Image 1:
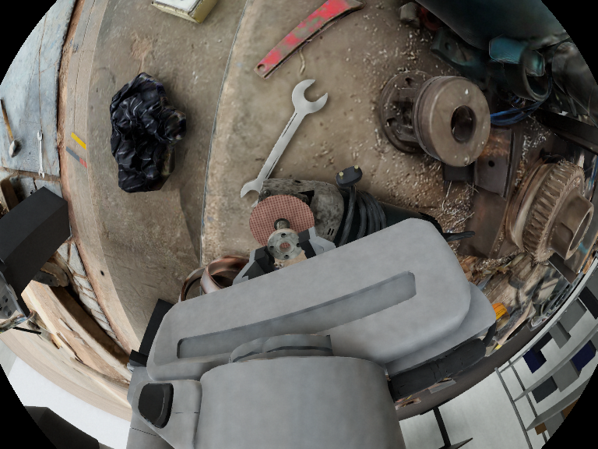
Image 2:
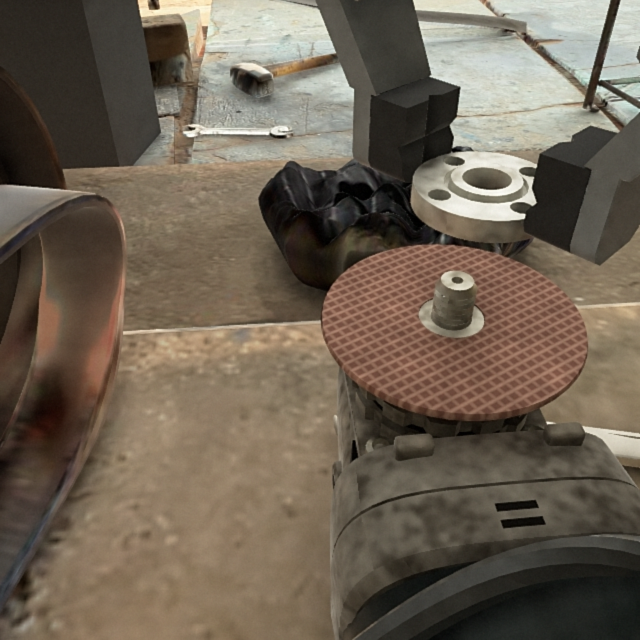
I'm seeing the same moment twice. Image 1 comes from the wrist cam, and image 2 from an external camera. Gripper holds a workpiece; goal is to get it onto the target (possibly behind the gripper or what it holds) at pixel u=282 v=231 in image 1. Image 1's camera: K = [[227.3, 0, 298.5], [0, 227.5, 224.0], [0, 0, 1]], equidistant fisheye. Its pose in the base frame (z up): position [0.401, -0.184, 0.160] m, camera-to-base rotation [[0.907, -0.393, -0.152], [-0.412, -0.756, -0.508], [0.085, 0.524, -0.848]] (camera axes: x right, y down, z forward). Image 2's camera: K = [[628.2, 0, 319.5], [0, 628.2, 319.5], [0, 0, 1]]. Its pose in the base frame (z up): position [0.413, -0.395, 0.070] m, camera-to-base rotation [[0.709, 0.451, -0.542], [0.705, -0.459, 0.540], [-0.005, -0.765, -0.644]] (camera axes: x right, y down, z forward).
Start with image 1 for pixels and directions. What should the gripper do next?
Move the workpiece 2 mm to the left and 2 mm further from the camera. Then push it straight on.
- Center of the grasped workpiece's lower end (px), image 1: [285, 243]
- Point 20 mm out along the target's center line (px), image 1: [282, 244]
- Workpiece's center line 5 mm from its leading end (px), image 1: [285, 246]
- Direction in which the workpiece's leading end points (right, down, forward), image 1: [-0.08, -0.53, 0.85]
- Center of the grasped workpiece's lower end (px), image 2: [482, 204]
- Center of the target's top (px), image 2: [457, 280]
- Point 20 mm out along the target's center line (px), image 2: [470, 204]
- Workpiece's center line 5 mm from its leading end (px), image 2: [486, 182]
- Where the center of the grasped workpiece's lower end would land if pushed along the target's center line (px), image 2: [467, 283]
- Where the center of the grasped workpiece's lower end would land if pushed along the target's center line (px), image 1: [284, 229]
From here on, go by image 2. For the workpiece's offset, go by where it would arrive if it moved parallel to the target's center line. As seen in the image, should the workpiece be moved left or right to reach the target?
Left
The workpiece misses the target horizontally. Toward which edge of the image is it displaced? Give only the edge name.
right
